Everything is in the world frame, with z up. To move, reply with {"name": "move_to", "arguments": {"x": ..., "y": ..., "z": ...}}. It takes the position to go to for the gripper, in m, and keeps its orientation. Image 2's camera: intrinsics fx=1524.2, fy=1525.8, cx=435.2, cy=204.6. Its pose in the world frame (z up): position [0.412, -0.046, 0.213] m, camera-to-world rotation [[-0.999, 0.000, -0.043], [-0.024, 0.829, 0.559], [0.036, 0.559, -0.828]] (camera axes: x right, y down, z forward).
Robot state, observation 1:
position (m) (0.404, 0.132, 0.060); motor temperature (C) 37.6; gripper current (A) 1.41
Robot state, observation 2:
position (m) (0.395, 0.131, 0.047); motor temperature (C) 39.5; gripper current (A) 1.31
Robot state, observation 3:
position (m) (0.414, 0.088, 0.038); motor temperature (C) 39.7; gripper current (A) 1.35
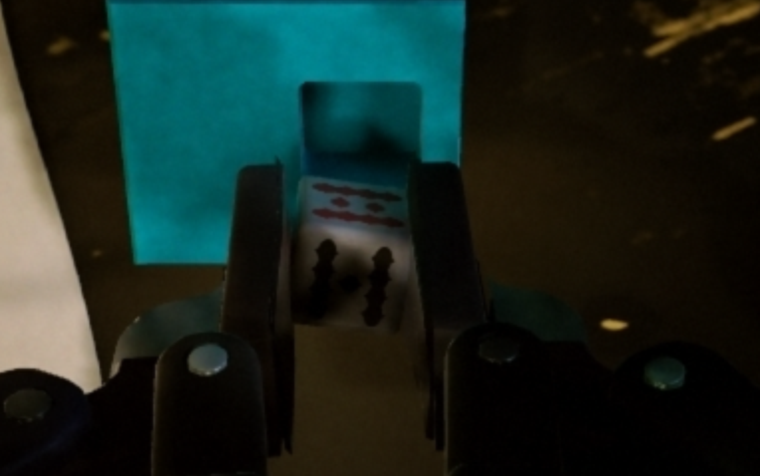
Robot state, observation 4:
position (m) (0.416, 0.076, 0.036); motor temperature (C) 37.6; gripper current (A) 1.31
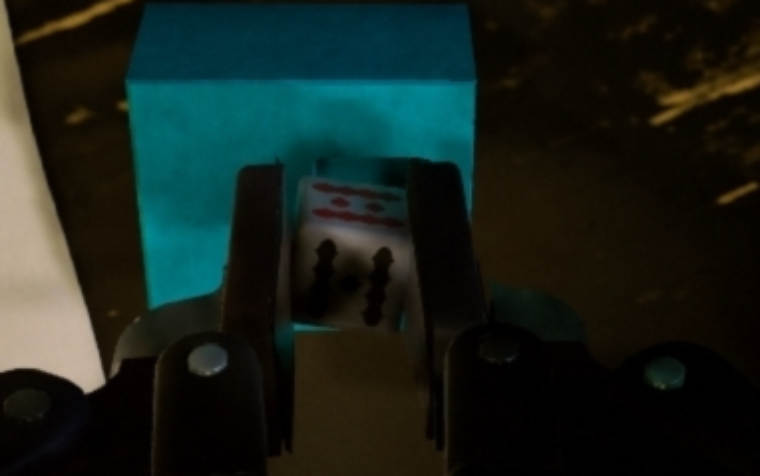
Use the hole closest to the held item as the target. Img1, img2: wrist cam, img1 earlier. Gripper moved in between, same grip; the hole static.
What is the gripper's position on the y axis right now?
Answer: 0.076 m
